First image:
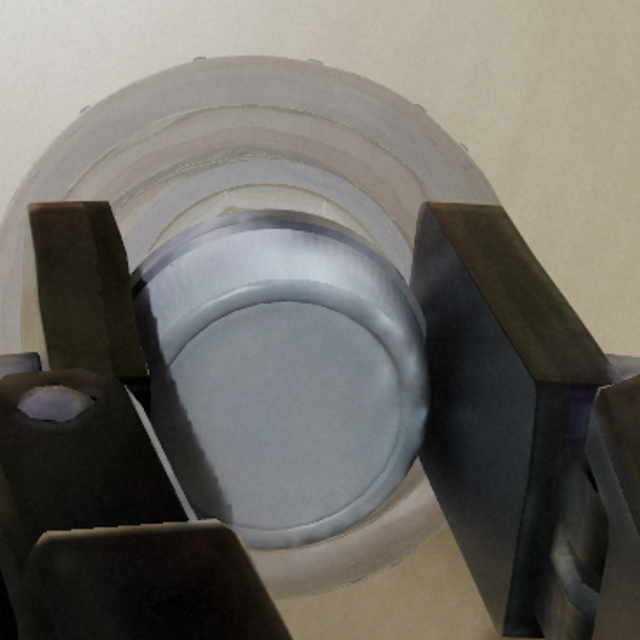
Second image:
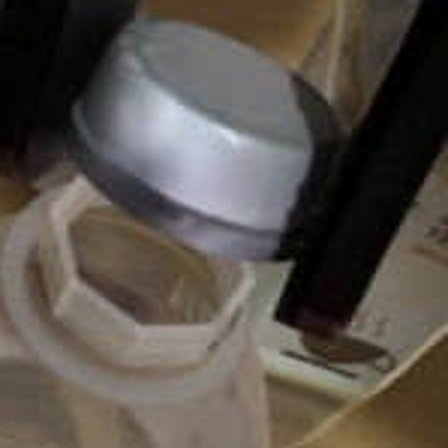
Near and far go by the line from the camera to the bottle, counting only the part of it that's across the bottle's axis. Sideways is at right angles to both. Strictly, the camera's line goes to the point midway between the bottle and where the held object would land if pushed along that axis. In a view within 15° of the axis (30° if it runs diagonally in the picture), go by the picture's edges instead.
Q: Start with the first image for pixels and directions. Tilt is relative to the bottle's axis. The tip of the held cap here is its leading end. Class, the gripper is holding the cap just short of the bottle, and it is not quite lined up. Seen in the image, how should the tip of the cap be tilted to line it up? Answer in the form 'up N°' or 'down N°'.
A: down 22°
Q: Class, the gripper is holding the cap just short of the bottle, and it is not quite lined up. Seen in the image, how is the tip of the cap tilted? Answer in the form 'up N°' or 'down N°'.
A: up 22°
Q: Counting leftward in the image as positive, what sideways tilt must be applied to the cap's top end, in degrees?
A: 7°
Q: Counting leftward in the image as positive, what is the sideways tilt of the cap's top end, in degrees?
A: -7°
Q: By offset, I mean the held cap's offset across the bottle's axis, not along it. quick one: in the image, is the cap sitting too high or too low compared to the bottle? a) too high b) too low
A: b
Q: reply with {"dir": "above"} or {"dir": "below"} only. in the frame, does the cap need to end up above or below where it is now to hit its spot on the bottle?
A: {"dir": "above"}
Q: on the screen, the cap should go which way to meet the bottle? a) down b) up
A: b
